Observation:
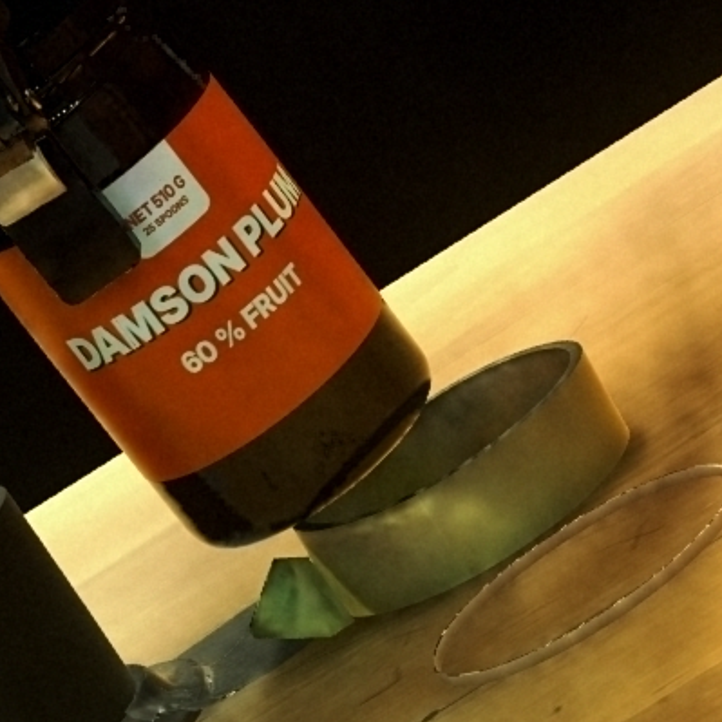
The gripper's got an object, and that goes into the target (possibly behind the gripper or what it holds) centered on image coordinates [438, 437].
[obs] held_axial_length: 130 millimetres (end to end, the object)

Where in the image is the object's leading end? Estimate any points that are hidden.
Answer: (324, 464)
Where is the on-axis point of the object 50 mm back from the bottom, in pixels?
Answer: (201, 306)
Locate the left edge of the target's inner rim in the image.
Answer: (306, 525)
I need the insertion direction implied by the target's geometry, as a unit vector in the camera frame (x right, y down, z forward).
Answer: [0.53, 0.82, 0.20]
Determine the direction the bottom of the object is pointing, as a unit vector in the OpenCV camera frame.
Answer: [0.57, 0.77, 0.28]
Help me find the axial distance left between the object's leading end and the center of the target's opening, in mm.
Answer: 6 mm
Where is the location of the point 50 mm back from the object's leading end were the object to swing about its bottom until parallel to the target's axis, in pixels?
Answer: (211, 295)
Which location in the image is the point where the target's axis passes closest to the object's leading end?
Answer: (424, 416)
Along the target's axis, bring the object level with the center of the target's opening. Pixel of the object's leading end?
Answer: (338, 485)
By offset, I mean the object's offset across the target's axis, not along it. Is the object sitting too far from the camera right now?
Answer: Yes
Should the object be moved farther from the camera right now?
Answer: No
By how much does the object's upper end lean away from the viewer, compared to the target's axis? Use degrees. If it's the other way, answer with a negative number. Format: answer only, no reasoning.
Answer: -5
